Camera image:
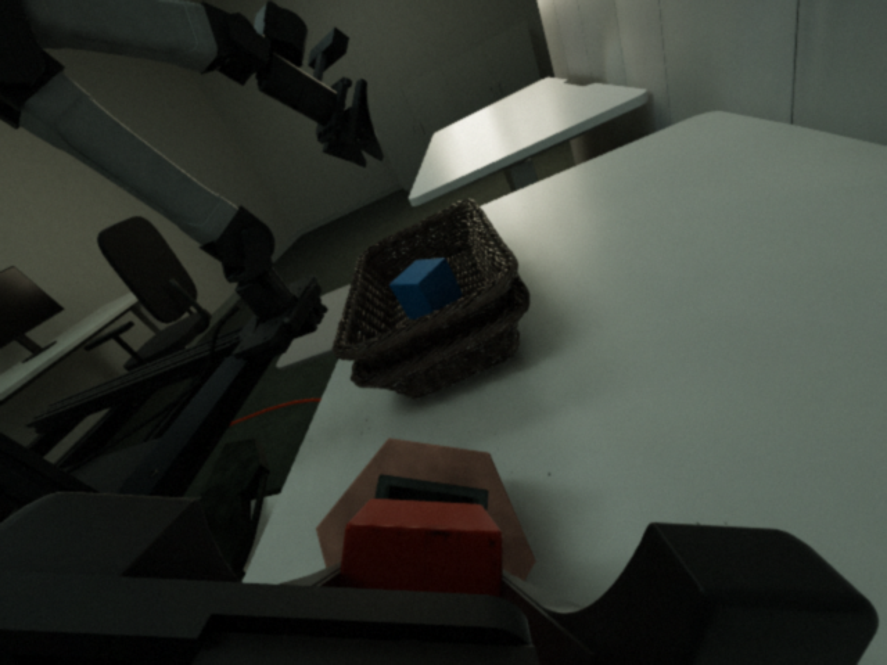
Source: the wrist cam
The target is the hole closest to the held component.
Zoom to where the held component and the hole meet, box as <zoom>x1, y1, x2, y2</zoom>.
<zoom>280, 365, 580, 665</zoom>
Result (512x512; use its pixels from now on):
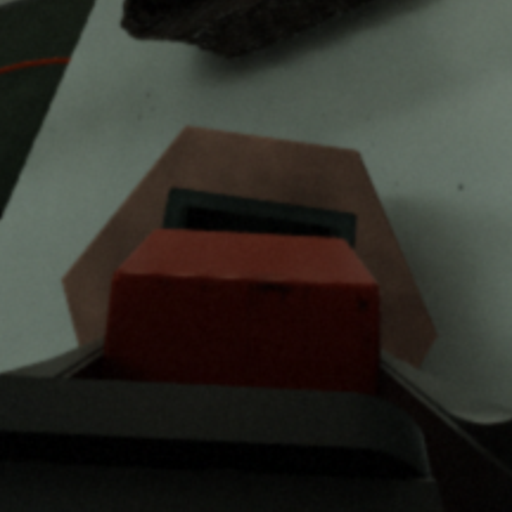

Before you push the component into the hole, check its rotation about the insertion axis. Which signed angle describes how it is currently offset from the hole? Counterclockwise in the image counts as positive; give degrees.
+5°

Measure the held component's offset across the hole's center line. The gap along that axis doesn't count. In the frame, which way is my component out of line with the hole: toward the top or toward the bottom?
bottom

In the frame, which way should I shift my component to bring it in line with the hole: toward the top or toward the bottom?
top

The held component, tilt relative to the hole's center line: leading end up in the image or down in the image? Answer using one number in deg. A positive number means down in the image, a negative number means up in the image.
-6

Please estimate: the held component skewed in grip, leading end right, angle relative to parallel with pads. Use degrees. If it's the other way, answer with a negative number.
0
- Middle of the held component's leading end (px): (243, 341)
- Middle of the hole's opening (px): (248, 307)
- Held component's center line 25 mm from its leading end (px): (241, 381)
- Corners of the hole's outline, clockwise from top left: (181, 205), (340, 228), (322, 420), (148, 394)
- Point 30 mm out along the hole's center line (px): (247, 326)
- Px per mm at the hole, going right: 3.3
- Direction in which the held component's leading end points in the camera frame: [-0.03, 0.26, 0.96]
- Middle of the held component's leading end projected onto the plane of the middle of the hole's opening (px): (245, 316)
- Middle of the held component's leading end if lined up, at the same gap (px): (247, 331)
